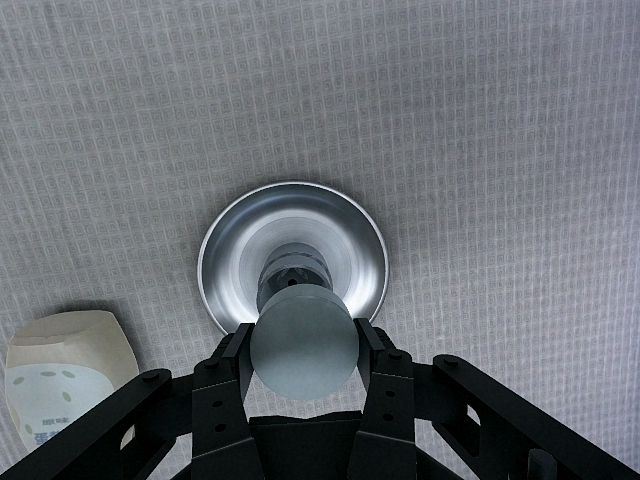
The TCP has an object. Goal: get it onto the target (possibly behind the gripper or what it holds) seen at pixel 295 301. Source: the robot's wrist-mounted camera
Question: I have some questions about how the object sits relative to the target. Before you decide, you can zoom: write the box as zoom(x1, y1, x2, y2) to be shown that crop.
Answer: zoom(210, 230, 370, 390)
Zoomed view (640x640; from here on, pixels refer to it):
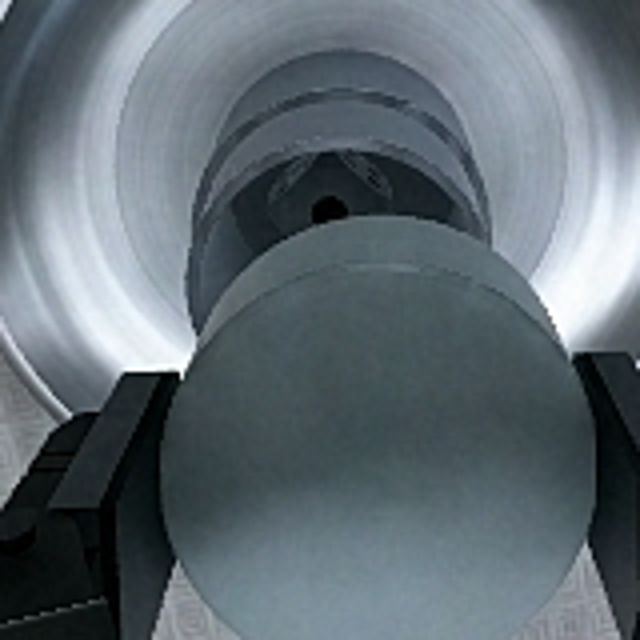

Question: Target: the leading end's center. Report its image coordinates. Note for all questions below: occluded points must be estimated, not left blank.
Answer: (380, 400)

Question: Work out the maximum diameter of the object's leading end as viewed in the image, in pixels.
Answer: 382

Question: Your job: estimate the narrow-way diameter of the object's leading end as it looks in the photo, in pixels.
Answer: 364

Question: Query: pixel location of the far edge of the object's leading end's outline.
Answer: (383, 581)

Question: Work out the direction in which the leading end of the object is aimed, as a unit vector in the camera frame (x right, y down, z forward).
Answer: [-0.06, -0.10, 0.99]

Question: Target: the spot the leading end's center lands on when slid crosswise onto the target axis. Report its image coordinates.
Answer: (341, 329)

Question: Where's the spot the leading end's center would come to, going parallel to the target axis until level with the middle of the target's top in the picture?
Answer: (377, 351)

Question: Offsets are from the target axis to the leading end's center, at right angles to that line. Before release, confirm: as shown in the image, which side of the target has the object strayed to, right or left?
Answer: Right

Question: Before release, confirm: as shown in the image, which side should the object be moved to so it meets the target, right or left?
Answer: Left

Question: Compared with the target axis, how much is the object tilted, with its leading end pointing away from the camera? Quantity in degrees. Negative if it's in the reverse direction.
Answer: 6

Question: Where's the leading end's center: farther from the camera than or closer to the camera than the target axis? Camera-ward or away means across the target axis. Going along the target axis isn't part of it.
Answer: Farther
